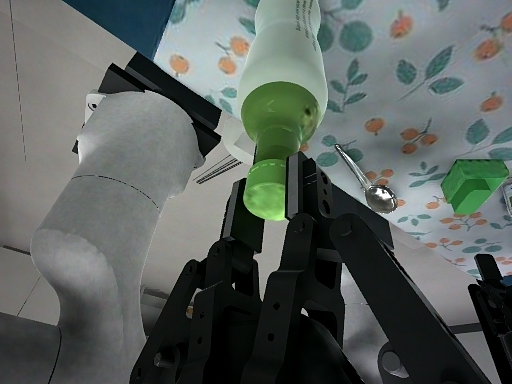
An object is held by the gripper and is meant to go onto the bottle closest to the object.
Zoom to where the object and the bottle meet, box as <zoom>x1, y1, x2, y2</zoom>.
<zoom>220, 120, 320, 220</zoom>
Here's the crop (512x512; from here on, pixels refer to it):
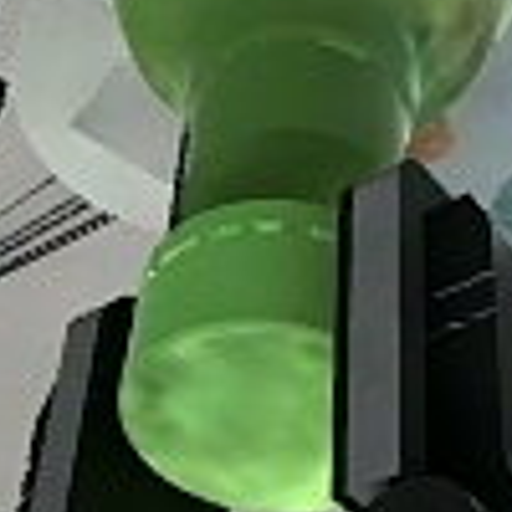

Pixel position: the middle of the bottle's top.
(291, 212)

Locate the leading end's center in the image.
(283, 306)

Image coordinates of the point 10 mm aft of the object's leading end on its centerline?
(274, 378)

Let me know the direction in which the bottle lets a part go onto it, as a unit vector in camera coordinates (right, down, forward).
[0.10, -0.78, 0.61]

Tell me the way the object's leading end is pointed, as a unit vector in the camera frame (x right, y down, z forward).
[0.14, -0.75, 0.65]

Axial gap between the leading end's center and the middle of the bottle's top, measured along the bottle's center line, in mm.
15.7 mm

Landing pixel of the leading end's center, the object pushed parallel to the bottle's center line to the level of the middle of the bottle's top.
(292, 199)

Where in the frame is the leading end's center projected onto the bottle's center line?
(282, 318)

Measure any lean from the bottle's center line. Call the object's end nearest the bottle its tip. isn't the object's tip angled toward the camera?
no
